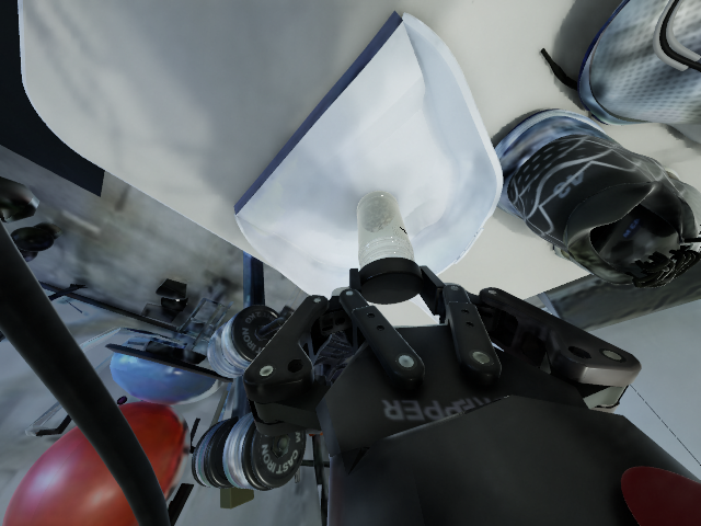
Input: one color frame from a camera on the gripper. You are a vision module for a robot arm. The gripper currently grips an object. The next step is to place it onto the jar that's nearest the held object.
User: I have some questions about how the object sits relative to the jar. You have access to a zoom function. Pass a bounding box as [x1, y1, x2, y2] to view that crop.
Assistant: [340, 230, 450, 340]
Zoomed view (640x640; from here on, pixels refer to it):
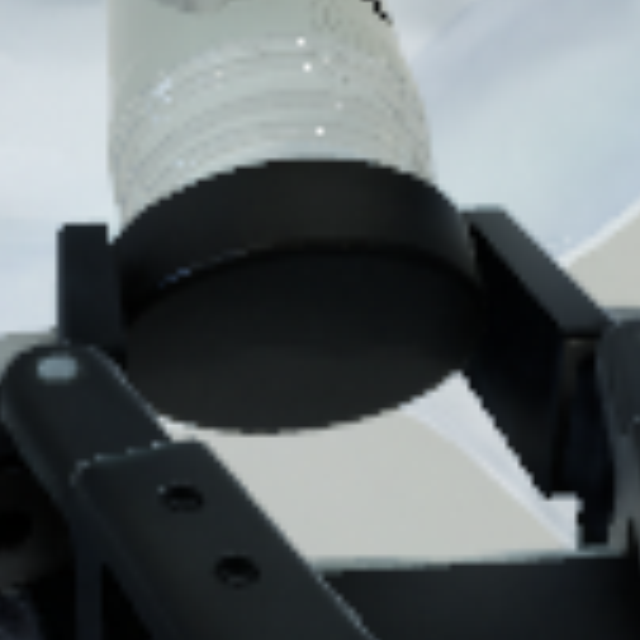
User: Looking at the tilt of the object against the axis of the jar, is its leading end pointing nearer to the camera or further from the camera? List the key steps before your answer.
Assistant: If it were straight, the object would be seen about 47° from end-on
It's seen about 58° from end-on
Its tail end leans 58 - 47 = 11° further from the camera, so its leading end points nearer to the camera
So: nearer
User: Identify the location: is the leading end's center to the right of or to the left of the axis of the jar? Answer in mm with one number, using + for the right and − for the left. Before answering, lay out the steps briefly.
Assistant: Leading end at [281, 269], jar at [281, 243]
Gap along the axis ≈ 5.5 mm
Pushed straight on, it lands at [276, 240]
Its miss has a component of 4.4 px to the left
Scale that way ≈ 7.2 px/mm
Offset = 4.4 / 7.2 = 0.6 mm
So: -0.6
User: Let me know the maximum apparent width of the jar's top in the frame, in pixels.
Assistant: 310
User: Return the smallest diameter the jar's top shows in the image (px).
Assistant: 214
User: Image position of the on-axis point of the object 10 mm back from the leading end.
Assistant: [291, 333]
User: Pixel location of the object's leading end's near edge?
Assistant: [261, 159]
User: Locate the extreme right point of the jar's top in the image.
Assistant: [438, 217]
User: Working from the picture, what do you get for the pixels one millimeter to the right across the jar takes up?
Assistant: 7.2
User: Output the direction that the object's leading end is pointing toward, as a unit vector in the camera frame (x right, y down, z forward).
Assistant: [-0.03, -0.80, 0.60]
